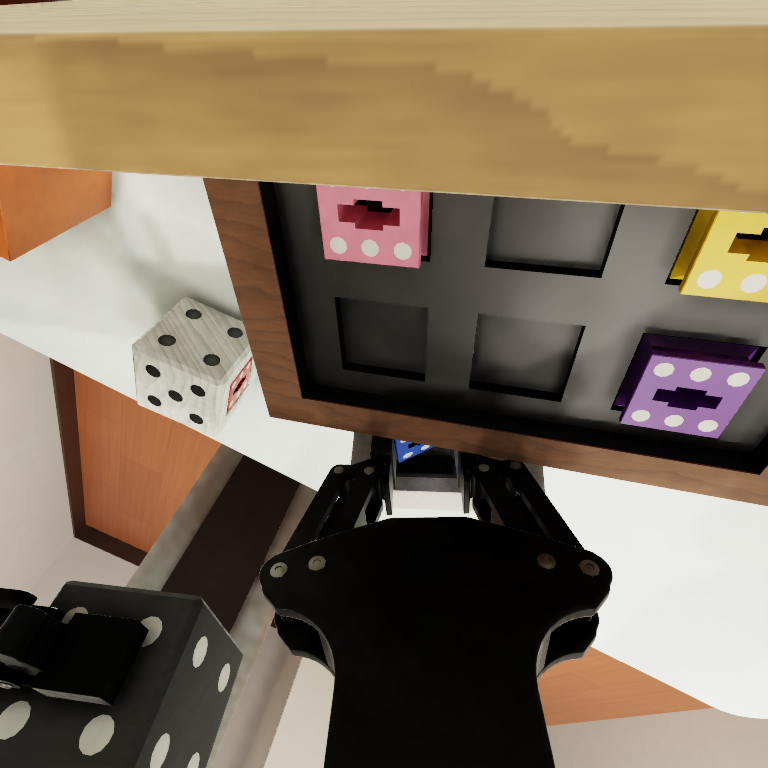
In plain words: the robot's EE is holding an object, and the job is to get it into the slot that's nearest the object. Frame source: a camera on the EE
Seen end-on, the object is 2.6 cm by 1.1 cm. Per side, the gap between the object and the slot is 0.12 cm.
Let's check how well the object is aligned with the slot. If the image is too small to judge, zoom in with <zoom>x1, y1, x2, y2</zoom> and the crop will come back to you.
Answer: <zoom>360, 380, 500, 520</zoom>
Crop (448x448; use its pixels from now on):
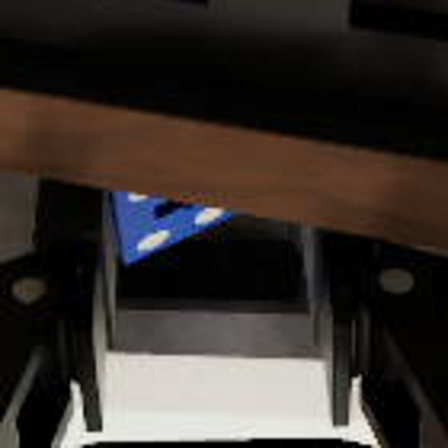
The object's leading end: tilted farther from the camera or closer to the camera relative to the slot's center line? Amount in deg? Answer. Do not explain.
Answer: closer, 2°
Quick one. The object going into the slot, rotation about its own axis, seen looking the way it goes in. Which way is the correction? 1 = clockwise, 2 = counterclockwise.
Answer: 1
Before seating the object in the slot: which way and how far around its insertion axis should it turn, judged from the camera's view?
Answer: clockwise 29°
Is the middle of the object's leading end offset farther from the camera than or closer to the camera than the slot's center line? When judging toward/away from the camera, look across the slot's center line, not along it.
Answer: farther
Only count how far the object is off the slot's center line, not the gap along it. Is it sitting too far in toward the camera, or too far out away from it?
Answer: Too far out away from it
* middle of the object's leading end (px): (193, 194)
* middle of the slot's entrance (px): (195, 250)
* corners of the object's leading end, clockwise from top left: (89, 202), (261, 123), (298, 186), (122, 268)
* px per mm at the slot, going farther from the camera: 7.2
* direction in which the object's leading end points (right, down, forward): [0.09, 0.50, 0.86]
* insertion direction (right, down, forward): [0.16, 0.45, 0.88]
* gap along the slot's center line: 3 mm
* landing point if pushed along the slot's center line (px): (195, 203)
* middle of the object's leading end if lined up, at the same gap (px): (193, 242)
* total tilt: 5°
